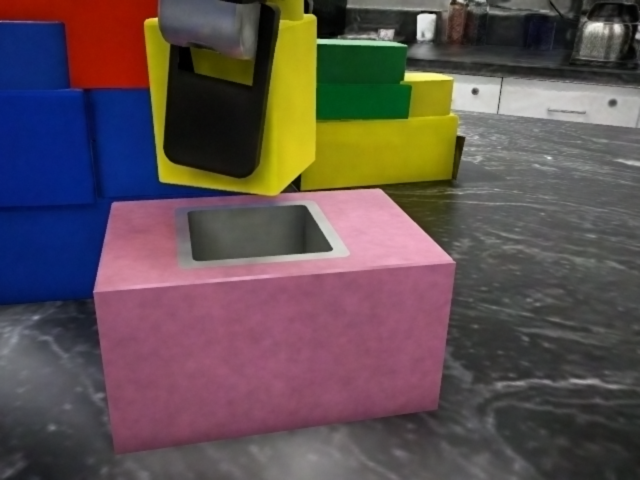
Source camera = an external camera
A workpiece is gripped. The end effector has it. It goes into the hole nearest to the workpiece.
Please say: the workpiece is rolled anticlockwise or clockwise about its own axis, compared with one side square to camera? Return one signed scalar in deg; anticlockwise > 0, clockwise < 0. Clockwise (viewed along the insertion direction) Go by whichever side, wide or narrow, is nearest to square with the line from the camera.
-25
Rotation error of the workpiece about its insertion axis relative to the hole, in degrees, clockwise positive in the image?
+31
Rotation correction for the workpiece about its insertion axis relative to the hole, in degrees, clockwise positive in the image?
-31
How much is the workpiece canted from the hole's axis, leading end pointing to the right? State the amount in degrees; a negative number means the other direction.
1
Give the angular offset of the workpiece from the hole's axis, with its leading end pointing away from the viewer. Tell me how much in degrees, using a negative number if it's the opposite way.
1
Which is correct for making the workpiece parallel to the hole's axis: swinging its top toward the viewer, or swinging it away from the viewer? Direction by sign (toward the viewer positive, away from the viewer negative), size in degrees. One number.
-1
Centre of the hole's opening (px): (255, 229)
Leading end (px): (241, 169)
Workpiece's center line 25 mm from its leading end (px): (237, 72)
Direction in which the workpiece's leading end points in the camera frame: [-0.01, 0.91, 0.42]
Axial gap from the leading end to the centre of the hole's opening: 17 mm
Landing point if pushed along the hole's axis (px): (242, 229)
